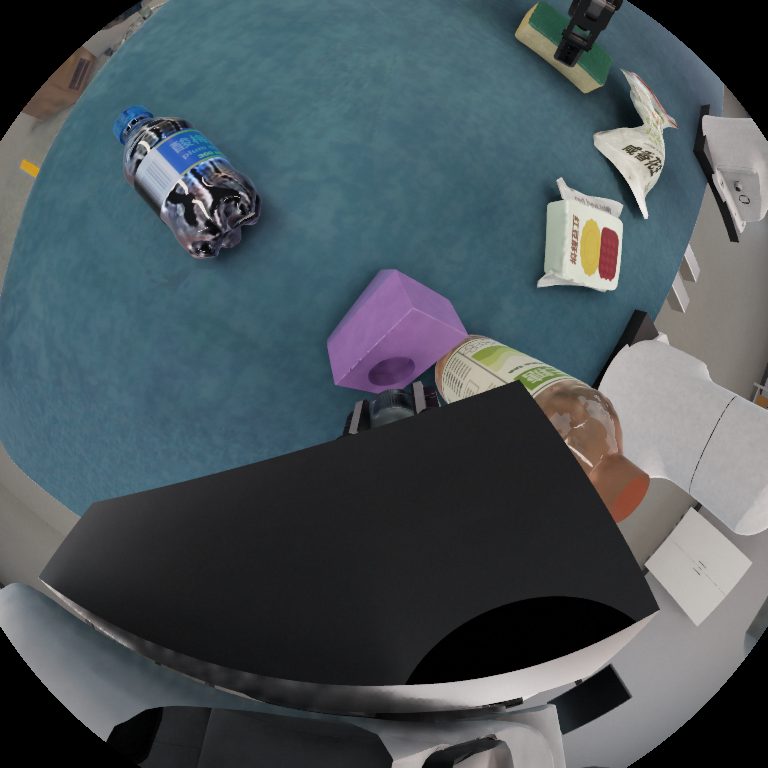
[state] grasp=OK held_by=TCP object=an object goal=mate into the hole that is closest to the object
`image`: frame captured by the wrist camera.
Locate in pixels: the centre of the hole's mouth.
[391, 372]

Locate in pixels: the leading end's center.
[393, 406]

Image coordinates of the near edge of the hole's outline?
[387, 358]

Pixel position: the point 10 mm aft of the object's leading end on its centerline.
[395, 418]

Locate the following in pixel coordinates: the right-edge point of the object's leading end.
[417, 401]

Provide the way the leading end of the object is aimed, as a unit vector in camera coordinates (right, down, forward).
[-0.05, -0.64, 0.77]

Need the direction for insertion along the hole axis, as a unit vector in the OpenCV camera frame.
[-0.25, -0.83, 0.50]

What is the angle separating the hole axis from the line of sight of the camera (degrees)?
58°

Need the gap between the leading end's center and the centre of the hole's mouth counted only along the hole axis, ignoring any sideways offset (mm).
21.1 mm

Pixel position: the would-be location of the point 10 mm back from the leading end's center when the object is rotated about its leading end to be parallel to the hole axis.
[398, 420]

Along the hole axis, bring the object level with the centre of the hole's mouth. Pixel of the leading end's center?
[385, 379]

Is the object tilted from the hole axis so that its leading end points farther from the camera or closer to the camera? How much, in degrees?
Farther, 21°

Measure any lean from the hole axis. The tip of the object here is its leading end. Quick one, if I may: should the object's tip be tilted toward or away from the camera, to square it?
Toward

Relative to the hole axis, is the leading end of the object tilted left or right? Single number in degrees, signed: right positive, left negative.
+7

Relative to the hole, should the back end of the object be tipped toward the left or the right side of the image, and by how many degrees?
Toward the right side, 7 degrees

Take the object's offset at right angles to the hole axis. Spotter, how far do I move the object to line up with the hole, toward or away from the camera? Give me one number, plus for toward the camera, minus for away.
+6.9 mm

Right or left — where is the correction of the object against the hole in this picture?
Right

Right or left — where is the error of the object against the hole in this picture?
Left
